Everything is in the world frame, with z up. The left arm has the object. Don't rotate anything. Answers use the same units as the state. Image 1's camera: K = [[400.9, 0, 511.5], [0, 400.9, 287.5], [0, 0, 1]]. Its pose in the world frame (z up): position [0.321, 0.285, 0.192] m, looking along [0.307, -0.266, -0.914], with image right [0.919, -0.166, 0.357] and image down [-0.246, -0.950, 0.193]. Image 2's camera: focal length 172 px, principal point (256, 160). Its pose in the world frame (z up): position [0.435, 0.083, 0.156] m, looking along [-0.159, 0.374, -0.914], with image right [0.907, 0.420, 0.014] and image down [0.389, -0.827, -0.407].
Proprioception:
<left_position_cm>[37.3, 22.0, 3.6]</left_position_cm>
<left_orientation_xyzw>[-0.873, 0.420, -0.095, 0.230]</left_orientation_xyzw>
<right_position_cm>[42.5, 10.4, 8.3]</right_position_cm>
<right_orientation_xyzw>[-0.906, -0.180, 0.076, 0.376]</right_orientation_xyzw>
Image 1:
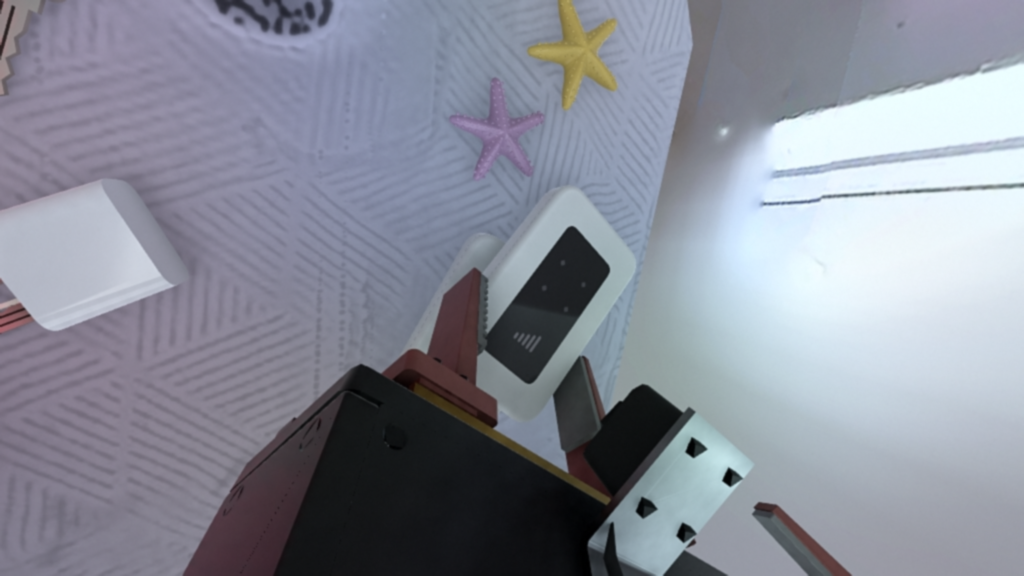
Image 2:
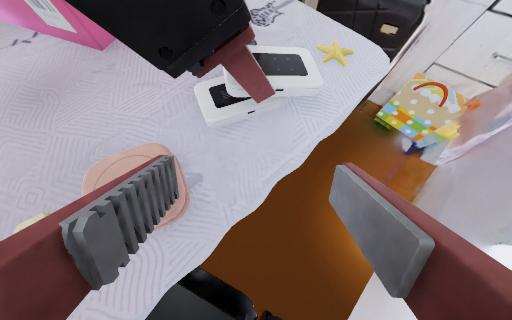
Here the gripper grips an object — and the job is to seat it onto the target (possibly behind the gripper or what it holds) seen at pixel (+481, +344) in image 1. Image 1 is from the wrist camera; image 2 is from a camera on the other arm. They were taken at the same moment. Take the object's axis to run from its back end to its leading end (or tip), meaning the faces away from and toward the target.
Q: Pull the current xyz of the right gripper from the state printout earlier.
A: [42.5, 10.4, 8.3]
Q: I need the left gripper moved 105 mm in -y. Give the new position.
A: [37.3, 11.5, 3.6]
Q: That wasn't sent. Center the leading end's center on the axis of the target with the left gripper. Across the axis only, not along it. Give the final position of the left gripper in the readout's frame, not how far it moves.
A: [34.7, 20.2, 3.6]
